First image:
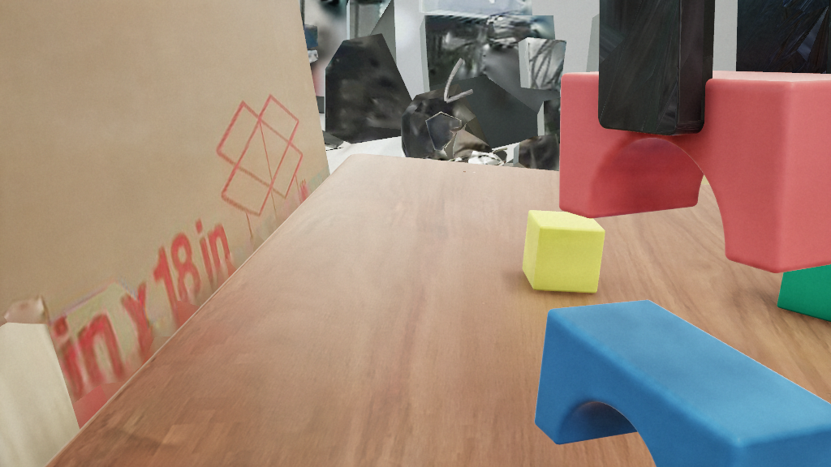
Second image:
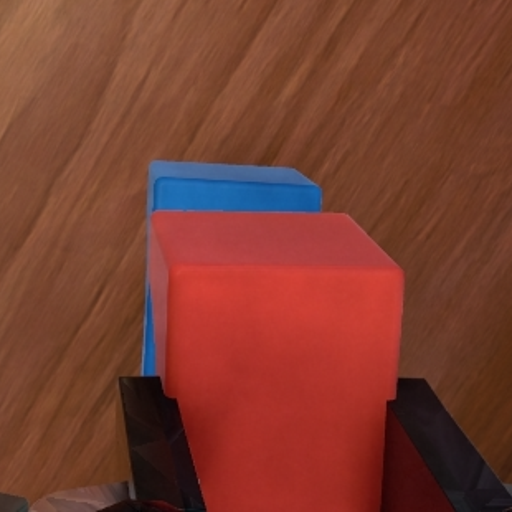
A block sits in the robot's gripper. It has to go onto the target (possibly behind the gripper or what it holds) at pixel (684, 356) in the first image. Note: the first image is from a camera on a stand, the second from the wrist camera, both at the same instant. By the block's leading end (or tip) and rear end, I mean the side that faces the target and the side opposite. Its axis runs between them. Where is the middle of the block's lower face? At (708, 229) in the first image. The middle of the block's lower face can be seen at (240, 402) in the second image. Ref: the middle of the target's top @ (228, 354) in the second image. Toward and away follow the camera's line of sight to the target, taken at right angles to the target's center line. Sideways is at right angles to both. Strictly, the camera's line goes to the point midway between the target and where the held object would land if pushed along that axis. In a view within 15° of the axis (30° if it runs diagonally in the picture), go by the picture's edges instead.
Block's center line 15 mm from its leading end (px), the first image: (713, 152)
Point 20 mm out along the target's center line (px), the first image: (701, 261)
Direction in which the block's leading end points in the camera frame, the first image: [0.02, 0.98, 0.22]
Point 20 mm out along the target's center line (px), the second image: (240, 387)
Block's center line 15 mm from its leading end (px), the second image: (257, 444)
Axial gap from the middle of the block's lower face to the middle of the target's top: 26.4 mm
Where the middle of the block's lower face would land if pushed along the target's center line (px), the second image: (224, 356)
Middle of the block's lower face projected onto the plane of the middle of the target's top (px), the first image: (686, 355)
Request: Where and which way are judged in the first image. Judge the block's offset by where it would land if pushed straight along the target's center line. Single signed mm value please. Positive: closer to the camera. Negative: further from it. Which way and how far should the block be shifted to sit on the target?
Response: 0.8
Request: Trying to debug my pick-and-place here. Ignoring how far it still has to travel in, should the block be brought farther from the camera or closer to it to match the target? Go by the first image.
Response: Closer
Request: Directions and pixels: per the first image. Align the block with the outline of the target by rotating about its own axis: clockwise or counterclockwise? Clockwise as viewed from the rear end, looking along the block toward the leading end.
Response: Clockwise
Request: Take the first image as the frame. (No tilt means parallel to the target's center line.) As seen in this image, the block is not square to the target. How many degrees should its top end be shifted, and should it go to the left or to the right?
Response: 6.0 degrees, to the right
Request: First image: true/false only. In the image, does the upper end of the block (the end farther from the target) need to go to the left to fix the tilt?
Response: false
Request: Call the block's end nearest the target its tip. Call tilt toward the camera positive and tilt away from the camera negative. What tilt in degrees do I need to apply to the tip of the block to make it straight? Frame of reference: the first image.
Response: -1.9°
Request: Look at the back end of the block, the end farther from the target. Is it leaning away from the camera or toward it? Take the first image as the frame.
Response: Away
